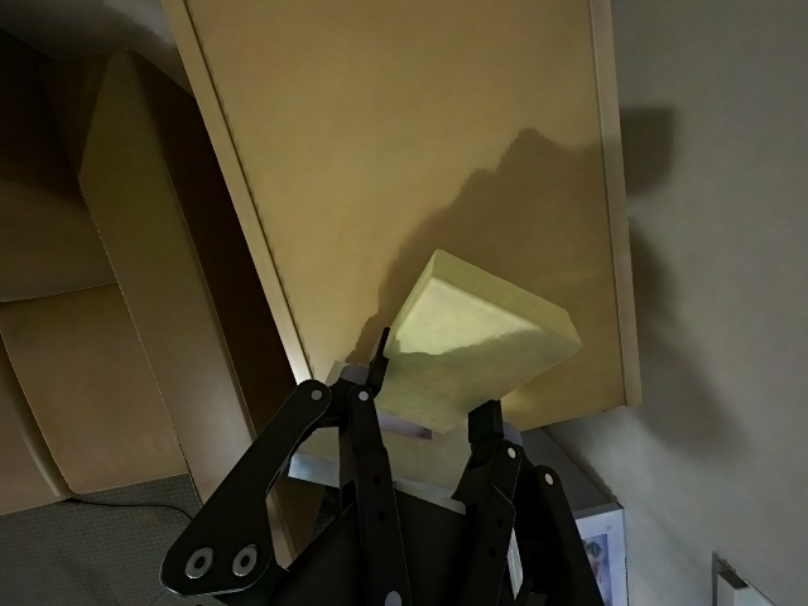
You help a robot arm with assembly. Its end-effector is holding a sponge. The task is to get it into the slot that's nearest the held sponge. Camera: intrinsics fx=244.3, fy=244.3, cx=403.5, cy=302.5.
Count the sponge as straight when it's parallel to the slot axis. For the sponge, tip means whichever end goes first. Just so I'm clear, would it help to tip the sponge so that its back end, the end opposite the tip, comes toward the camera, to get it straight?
No
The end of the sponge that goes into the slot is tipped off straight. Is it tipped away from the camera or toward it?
away
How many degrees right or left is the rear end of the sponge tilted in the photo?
10° right.
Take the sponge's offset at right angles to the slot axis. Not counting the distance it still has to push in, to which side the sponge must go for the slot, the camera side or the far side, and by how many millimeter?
To the far side, 13.6 mm.
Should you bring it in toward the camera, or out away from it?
Out away from it
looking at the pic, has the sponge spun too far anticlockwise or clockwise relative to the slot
clockwise
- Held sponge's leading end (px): [402, 402]
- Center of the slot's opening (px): [389, 413]
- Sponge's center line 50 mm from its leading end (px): [434, 370]
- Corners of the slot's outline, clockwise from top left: [351, 388], [430, 410], [432, 440], [342, 416]
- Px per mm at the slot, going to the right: 1.2
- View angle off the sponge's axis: 31°
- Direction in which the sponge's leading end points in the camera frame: [-0.38, 0.65, 0.66]
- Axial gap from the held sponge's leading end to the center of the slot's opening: 30.9 mm
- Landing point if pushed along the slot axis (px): [389, 429]
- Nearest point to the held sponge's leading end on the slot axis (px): [401, 387]
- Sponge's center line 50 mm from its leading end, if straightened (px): [427, 349]
